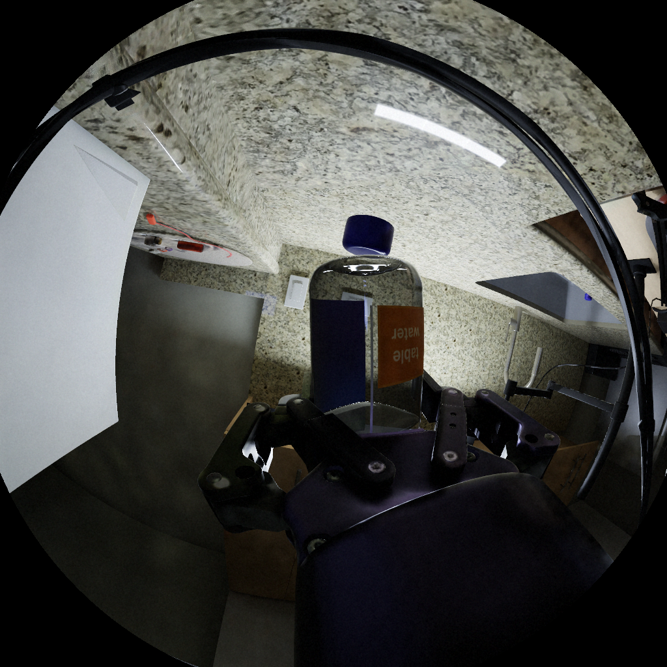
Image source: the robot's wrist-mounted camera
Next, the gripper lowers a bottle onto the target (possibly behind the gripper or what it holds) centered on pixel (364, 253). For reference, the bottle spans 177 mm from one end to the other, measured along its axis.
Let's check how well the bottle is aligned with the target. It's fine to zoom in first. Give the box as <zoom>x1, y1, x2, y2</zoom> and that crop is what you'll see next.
<zoom>260, 200, 460, 400</zoom>
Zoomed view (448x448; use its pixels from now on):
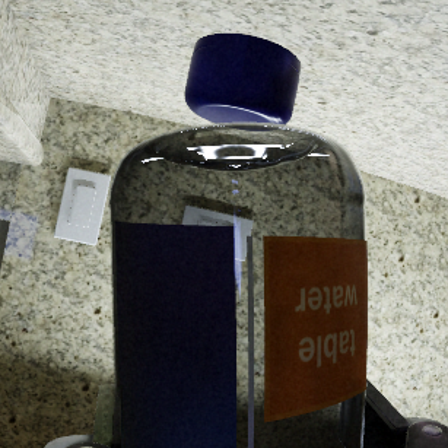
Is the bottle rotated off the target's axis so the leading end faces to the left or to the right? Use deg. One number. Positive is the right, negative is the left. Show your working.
Leading end at (236, 144)
50 mm back along its center line: (240, 326)
If it were straight, that would be at (198, 322)
The difference has a component of 41.7 px to the right
At about 3.66 px/mm, that's 41.7 / 3.66 = 11.4 mm
Its rear end leans asin(11.4 / 50) = 13° that way, so its leading end points to the left
Answer: -13
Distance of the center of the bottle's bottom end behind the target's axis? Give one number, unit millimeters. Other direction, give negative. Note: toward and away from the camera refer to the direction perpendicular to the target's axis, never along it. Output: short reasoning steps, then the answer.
Leading end at (236, 144), target at (235, 119)
Gap along the axis ≈ 7.1 mm
Pushed straight on, it lands at (241, 120)
Its miss has a component of 0.2 px toward the viewer
Scale that way ≈ 0.94 px/mm
Offset = 0.2 / 0.94 = 0.2 mm
Answer: -0.2
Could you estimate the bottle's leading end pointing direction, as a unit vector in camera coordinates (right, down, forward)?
[-0.02, -1.00, -0.06]
